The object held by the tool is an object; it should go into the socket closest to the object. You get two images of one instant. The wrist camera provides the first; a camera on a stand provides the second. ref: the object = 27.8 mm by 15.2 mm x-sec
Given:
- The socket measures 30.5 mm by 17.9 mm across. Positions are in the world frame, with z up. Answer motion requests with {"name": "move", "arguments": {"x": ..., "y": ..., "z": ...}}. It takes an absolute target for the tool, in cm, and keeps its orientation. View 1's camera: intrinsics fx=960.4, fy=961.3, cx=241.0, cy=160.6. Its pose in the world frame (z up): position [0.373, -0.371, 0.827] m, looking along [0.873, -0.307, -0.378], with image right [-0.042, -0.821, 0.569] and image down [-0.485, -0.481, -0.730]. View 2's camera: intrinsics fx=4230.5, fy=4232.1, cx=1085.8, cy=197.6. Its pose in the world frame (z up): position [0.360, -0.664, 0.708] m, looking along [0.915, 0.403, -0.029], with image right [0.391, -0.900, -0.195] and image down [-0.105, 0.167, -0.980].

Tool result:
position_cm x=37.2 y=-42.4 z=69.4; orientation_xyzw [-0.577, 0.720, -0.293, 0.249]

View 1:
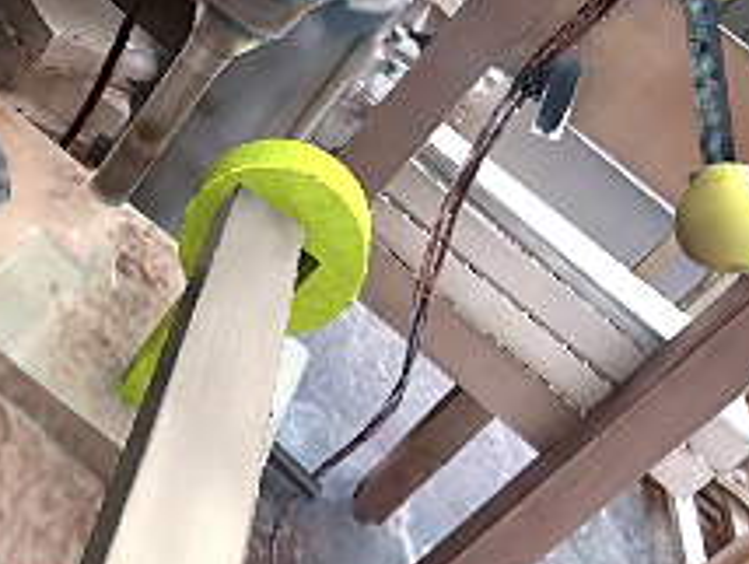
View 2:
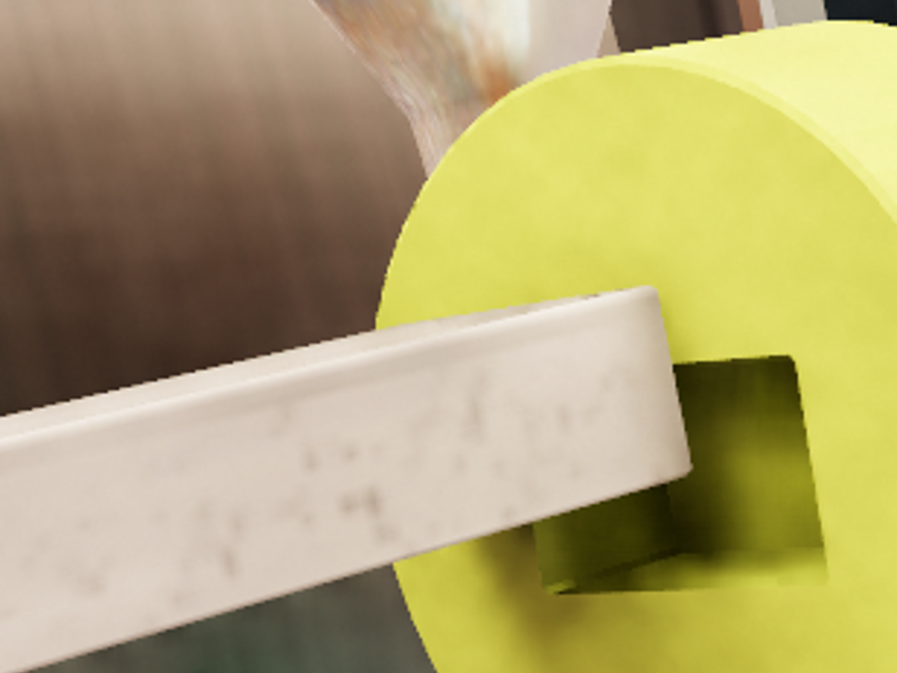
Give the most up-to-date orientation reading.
[-0.577, 0.720, -0.293, 0.249]
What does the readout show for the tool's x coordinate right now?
37.2
